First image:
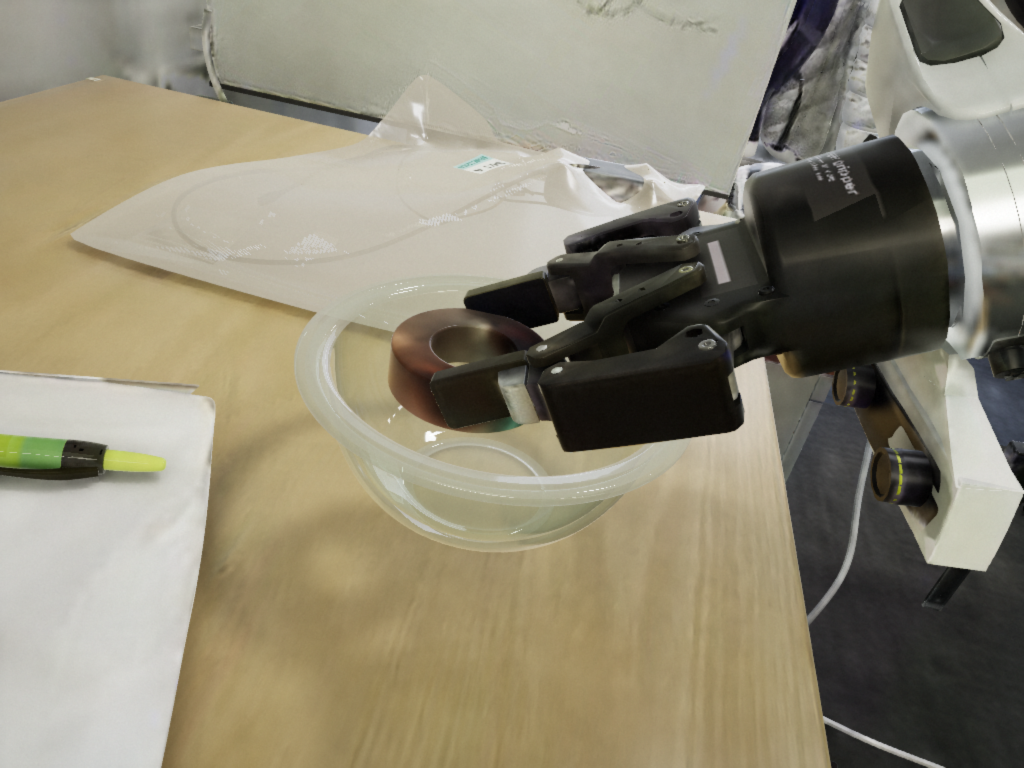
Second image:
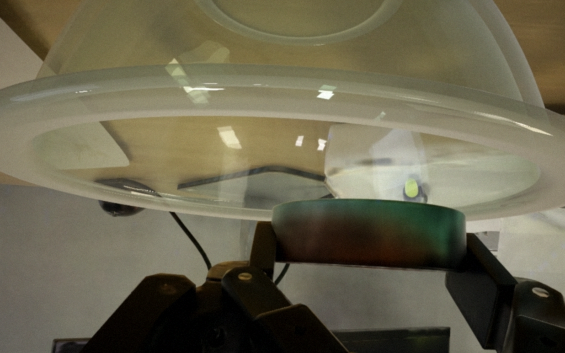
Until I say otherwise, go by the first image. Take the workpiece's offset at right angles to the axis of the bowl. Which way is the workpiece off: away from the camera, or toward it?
toward
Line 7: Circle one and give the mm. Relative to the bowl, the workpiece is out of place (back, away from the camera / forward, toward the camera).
Forward, toward the camera, 28.5 mm
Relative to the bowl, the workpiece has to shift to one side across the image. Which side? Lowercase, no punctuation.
right
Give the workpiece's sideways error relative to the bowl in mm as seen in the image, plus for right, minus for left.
-12.4 mm
